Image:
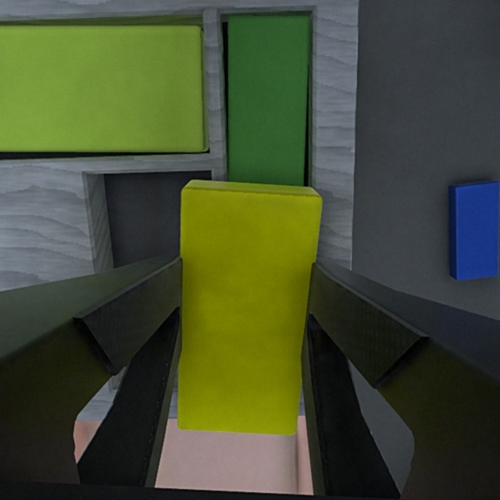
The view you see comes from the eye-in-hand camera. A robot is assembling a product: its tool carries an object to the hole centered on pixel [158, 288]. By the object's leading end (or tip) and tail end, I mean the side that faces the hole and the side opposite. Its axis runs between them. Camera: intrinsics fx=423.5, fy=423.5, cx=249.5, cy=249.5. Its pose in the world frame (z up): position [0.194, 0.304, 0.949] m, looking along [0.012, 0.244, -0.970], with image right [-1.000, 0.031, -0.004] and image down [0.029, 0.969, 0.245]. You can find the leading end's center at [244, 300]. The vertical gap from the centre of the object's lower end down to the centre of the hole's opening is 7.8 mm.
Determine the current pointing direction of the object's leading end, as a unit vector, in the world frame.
[0.01, -0.04, -1.00]
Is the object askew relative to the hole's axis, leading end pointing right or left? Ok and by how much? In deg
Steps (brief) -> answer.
Leading end at [244, 300]
10 mm back along its center line: [244, 318]
If it were straight, that would be at [243, 316]
The difference has a component of 1.0 px right
At about 4.42 px/mm, that's 1.0 / 4.42 = 0.2 mm
Its tail end leans asin(0.2 / 10) = 1° that way, so its leading end points left
So: 1° left
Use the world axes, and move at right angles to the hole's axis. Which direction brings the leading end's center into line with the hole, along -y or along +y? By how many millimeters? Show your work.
Move right ≈ -21.9 mm, along [-0.93, 0.36, 0.00]
Move farther from the camera ≈ 7.4 mm, along [0.36, 0.93, 0.00]
y: -21.9 × 0.36 + 7.4 × 0.93 = -1.0 mm
So: 1.0 mm -y
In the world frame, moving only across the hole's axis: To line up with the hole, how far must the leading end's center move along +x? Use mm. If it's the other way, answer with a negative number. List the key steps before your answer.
Move right ≈ -21.9 mm, along [-0.93, 0.36, 0.00]
Move farther from the camera ≈ 7.4 mm, along [0.36, 0.93, 0.00]
x: -21.9 × -0.93 + 7.4 × 0.36 = 23.0 mm
So: 23.0
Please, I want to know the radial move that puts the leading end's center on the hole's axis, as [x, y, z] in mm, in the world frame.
[23.1, -1.1, 0.0]
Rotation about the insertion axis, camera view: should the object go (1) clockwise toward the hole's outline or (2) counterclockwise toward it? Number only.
2
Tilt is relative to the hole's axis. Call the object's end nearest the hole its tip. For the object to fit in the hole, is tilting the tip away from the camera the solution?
Yes
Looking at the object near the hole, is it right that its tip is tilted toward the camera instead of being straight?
Yes
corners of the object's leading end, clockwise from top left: [189, 178], [314, 186], [291, 403], [184, 398]
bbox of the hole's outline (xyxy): [82, 168, 224, 392]
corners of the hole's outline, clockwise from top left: [82, 172], [212, 168], [224, 390], [110, 392]
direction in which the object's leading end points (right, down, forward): [0.00, -0.29, 0.96]
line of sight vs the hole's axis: 23°
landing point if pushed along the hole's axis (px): [244, 289]
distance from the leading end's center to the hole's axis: 23.1 mm
